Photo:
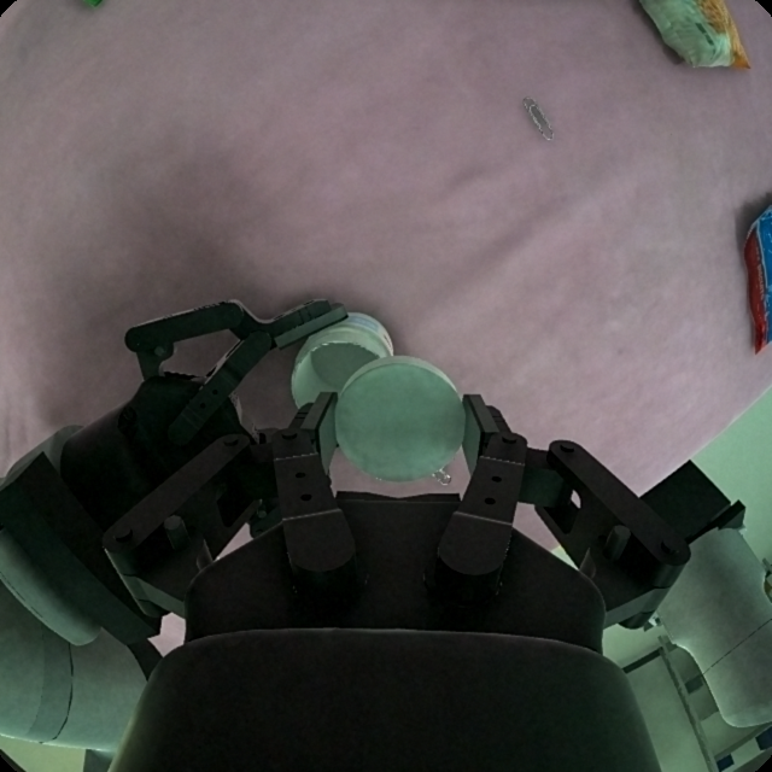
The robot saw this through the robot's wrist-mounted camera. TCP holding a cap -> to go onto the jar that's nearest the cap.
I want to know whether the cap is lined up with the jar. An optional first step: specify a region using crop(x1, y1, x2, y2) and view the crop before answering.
crop(110, 260, 510, 660)
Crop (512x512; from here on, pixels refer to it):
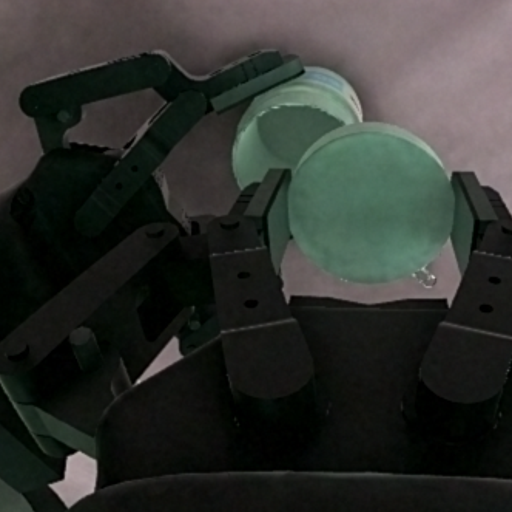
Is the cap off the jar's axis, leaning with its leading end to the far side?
yes
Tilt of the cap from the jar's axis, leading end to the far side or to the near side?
far side
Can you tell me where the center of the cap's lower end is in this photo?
(370, 197)
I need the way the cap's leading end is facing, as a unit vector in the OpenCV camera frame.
[0.05, -0.35, 0.94]
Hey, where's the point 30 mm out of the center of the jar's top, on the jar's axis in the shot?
(284, 207)
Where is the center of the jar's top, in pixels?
(294, 163)
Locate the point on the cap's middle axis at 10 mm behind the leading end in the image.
(369, 210)
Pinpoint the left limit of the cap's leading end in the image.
(291, 190)
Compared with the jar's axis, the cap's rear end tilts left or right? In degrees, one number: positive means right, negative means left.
-4
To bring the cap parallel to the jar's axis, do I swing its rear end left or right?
right
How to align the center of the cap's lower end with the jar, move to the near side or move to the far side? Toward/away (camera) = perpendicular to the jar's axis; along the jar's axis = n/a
near side
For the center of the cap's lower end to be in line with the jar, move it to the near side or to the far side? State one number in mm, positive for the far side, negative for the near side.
-7.5
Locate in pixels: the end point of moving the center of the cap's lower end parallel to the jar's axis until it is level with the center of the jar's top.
(369, 187)
